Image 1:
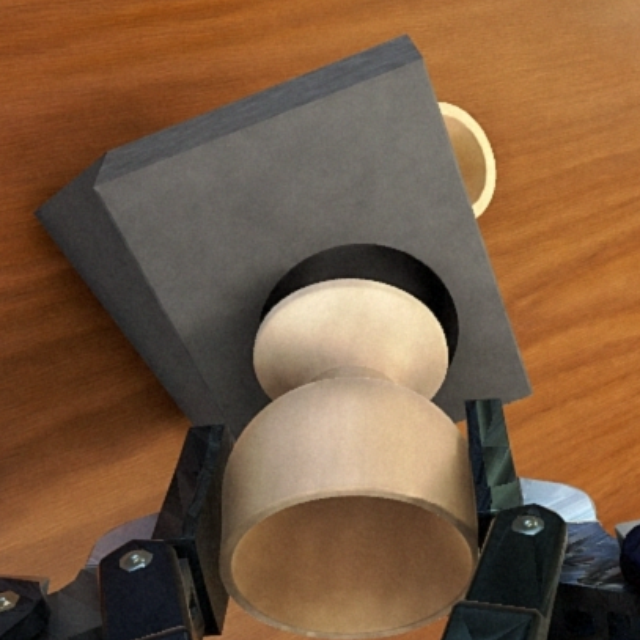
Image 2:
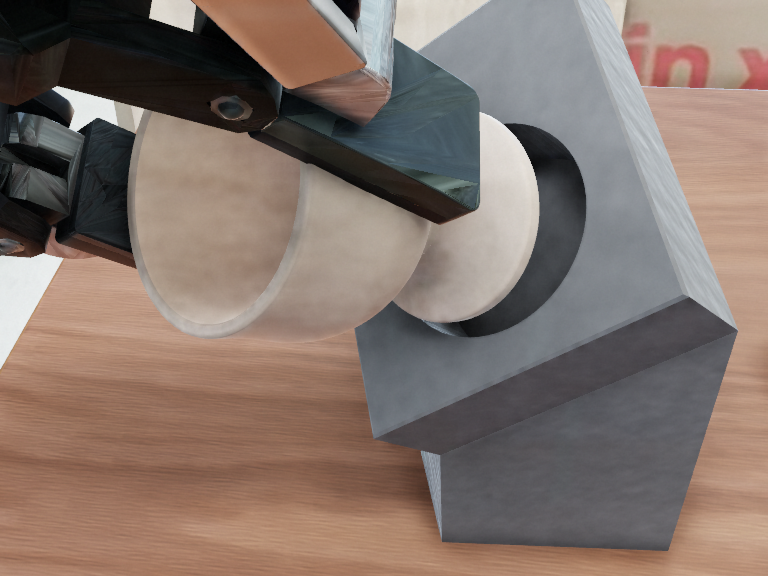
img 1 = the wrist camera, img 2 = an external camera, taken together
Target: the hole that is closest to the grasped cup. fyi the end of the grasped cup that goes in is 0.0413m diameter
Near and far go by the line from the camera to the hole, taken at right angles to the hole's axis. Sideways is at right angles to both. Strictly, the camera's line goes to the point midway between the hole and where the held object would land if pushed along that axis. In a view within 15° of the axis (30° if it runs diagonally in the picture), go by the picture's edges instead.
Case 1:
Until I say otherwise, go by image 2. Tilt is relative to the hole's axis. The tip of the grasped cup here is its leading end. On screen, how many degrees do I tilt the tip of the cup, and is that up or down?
14.4°, down

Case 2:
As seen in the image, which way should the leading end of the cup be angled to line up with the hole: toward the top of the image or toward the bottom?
bottom

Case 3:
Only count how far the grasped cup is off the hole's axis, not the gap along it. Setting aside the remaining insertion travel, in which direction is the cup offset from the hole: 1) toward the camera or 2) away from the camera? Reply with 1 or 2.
2
